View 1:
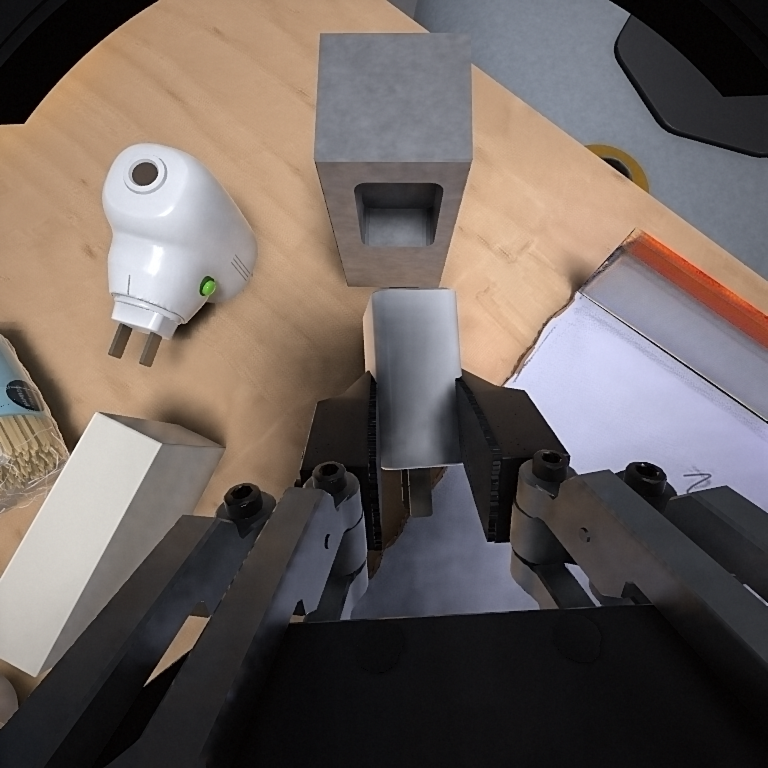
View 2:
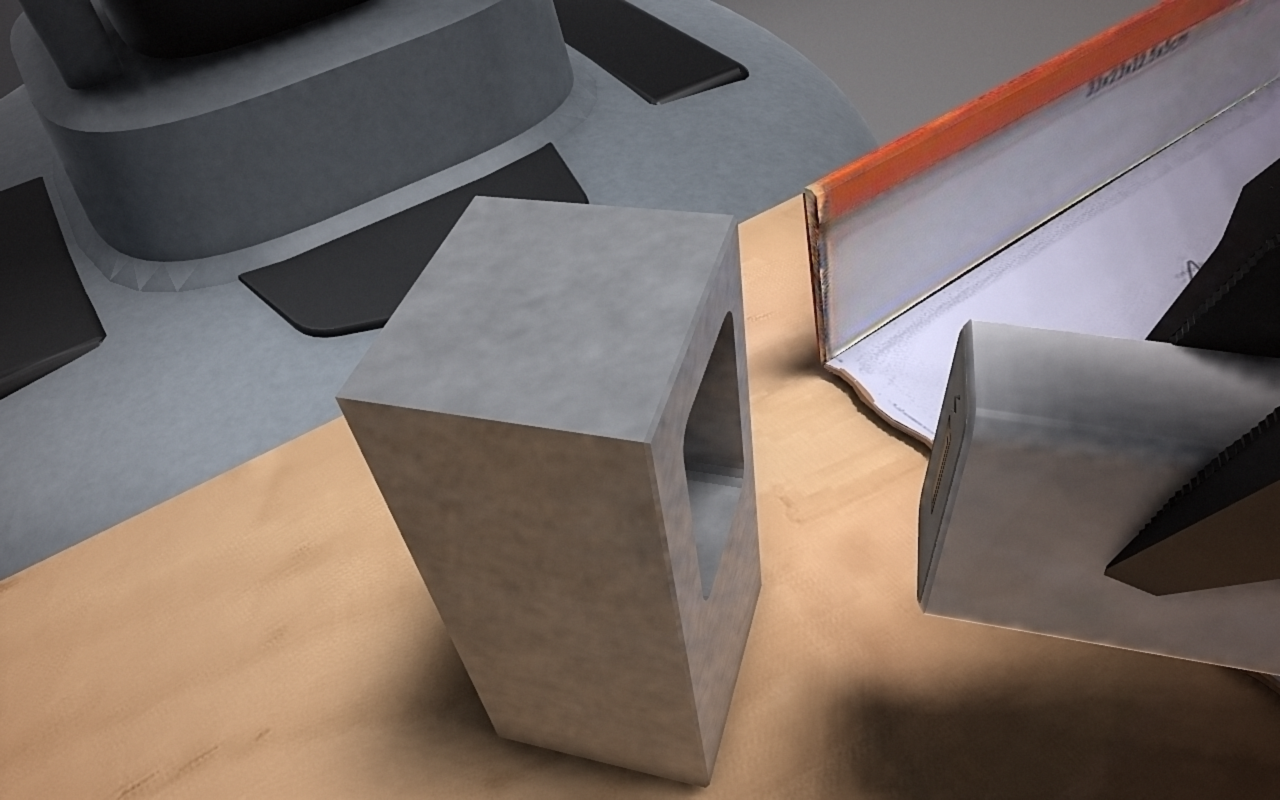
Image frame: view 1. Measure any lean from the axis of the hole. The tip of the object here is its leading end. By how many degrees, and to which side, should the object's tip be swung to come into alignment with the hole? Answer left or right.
4 degrees, right
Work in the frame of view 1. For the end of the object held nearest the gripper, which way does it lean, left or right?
right
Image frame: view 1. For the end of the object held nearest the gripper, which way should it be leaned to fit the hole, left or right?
left
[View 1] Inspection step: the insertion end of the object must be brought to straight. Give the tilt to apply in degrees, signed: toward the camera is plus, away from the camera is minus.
-5°
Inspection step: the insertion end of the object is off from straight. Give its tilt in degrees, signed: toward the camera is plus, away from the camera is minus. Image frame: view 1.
5°
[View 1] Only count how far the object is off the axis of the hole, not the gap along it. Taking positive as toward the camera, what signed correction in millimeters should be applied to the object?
-2.3 mm
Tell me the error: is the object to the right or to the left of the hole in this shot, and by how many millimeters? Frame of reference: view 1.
To the right, 2.4 millimeters
